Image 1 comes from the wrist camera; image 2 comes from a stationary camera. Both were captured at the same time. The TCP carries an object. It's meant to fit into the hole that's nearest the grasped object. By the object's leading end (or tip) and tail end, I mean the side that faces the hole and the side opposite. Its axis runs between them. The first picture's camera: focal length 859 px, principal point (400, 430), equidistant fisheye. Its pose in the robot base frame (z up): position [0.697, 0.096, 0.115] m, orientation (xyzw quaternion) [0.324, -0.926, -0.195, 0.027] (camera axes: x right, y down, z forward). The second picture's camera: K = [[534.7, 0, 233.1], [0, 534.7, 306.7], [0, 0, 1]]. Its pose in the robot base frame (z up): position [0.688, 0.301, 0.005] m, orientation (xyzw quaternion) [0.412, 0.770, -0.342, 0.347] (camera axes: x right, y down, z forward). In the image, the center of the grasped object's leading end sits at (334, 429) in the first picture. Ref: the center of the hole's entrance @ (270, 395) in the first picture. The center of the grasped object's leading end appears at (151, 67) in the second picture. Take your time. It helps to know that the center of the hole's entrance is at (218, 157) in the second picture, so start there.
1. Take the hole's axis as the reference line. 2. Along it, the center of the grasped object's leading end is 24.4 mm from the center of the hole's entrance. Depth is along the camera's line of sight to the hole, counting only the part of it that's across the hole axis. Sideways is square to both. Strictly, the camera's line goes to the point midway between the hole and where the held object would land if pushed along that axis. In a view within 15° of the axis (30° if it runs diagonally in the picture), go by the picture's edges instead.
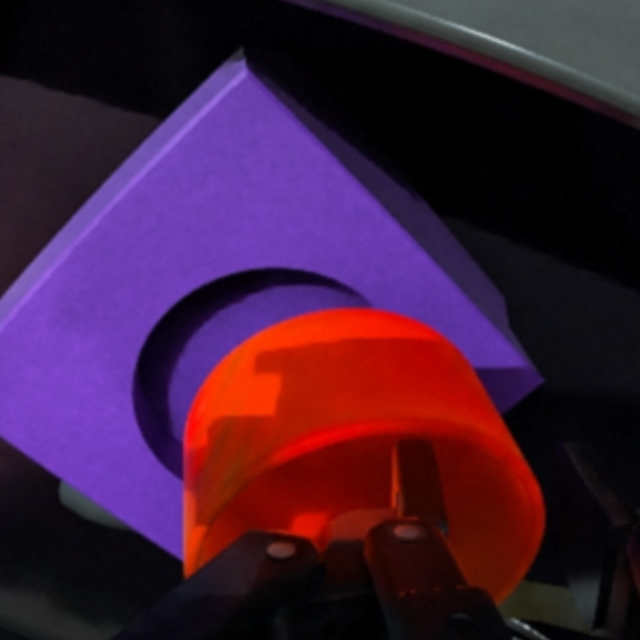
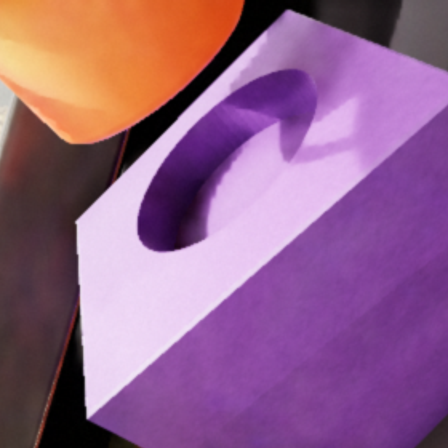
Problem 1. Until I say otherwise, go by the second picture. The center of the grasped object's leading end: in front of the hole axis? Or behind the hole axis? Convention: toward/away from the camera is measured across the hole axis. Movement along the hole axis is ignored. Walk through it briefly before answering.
The second picture: leading end at (151, 67), hole at (218, 157)
The first picture: leading end at (334, 429), hole at (270, 395)
Let g be the gap along the axis, d the offset away from the second picture's camera, and s the offset to the right in the second picture
s ≈ 3.0 mm
In the second picture it looks 27.2 mm out along the axis: 0.92 g + 0.4 d = 27.2
In the first picture it looks 7.9 mm out along the axis: 0.53 g - 0.56 d + 0.64 s = 7.9
Solving: g = 24.2 mm, d = 12.3 mm
So: Behind
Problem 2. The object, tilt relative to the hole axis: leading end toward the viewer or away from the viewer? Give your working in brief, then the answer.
If it were straight, the object would be seen about 77° from end-on
It's seen about 74° from end-on
Its tail end leans 77 - 74 = 3° toward the viewer, so its leading end points away from the viewer
So: Away
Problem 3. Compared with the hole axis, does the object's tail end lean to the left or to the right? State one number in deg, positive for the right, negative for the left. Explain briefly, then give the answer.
Leading end at (151, 67)
10 mm back along its center line: (125, 31)
If it were straight, that would be at (121, 34)
The difference has a component of 4.7 px to the right
At about 4.3 px/mm, that's 4.7 / 4.3 = 1.1 mm
Its tail end leans asin(1.1 / 10) = 6° that way, so its leading end points to the left
So: 6
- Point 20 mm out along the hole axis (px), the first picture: (278, 449)
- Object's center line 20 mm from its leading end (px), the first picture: (354, 504)
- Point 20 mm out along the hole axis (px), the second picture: (164, 99)
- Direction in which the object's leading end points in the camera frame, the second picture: [0.52, 0.56, 0.64]
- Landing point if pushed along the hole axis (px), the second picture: (214, 136)
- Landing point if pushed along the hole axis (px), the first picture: (319, 366)
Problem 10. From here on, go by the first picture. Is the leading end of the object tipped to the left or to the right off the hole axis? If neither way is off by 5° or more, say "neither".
neither
